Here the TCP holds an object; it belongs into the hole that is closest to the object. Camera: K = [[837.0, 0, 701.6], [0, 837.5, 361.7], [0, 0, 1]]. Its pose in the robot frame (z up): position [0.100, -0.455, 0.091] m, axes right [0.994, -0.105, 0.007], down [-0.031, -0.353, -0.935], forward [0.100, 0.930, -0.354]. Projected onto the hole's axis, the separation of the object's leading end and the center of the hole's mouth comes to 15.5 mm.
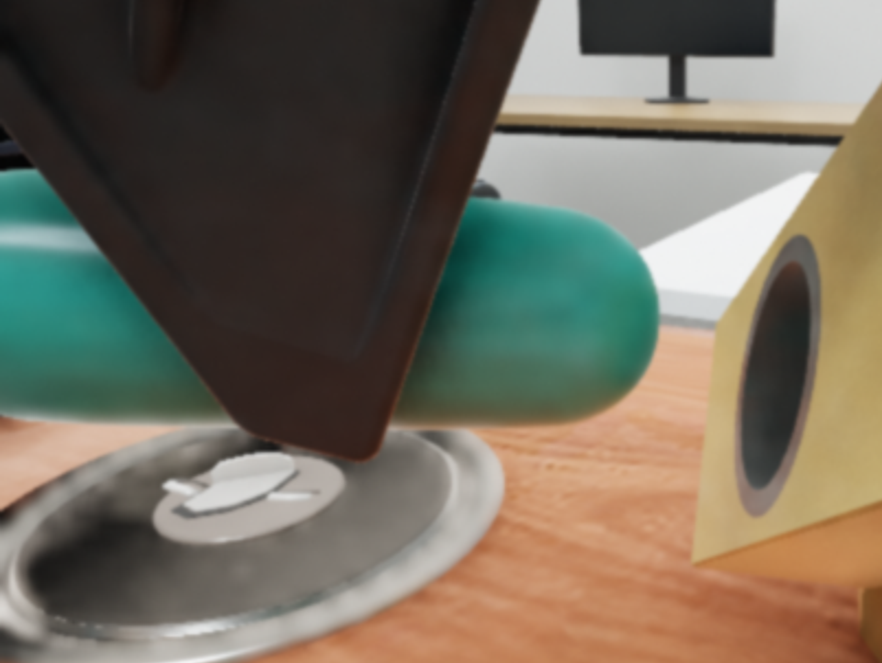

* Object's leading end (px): (657, 321)
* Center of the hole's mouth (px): (771, 375)
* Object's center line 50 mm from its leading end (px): (174, 302)
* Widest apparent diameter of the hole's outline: 232 px
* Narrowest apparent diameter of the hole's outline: 59 px
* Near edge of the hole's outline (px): (804, 383)
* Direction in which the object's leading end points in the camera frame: [0.97, 0.03, 0.24]
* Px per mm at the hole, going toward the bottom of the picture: 8.1
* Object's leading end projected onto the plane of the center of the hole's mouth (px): (784, 343)
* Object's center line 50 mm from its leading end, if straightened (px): (194, 240)

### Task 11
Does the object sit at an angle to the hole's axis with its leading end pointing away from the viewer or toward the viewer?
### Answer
Away

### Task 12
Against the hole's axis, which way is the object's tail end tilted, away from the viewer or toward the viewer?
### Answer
Toward

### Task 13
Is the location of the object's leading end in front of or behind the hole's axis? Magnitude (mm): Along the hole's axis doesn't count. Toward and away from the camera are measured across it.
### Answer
In front, 3.4 mm

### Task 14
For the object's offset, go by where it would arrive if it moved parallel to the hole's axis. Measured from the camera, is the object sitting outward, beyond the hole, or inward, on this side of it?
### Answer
Inward

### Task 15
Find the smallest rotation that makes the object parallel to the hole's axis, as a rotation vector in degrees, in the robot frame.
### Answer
[-1, 6, -6]

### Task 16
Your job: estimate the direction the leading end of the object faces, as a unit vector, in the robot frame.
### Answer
[0.99, 0.11, -0.11]

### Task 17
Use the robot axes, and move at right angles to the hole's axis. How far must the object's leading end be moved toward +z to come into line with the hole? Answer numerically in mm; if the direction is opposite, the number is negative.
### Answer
-4.7

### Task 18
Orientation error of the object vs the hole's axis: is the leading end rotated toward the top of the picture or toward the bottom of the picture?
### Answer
Up

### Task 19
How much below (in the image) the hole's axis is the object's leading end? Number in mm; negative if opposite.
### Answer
-4.0

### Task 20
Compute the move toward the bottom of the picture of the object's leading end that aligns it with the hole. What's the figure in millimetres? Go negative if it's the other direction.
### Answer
4.0
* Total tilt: 9°
